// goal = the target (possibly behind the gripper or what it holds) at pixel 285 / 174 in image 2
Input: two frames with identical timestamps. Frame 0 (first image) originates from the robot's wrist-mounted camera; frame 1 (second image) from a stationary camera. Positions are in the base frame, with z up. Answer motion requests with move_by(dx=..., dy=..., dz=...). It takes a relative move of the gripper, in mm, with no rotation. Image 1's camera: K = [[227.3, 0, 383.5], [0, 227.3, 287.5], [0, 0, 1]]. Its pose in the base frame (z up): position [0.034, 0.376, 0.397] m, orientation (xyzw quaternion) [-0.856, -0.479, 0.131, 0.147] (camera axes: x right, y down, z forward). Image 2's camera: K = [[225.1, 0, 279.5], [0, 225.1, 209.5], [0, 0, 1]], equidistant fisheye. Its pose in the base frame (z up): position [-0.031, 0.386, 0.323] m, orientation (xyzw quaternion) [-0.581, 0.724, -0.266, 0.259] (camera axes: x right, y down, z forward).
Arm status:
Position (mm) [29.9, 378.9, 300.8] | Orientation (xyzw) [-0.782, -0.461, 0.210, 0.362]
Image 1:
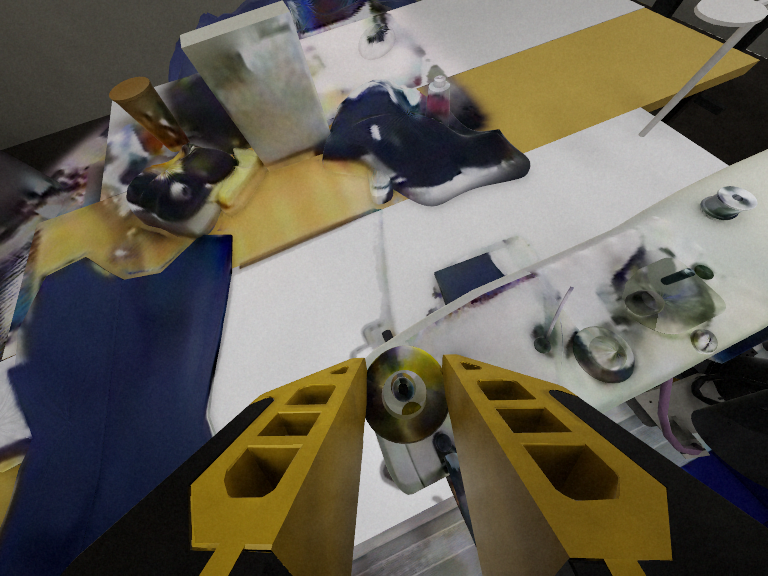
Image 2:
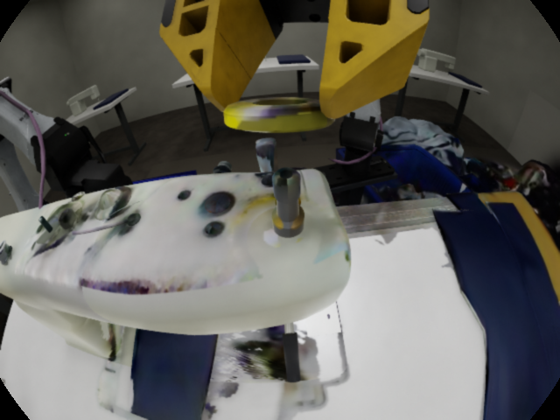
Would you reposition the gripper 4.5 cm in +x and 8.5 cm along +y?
move_by(dx=45.0, dy=85.0, dz=0.0)

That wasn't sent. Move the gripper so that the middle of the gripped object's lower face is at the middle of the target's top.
move_by(dx=0.0, dy=-0.3, dz=-23.5)
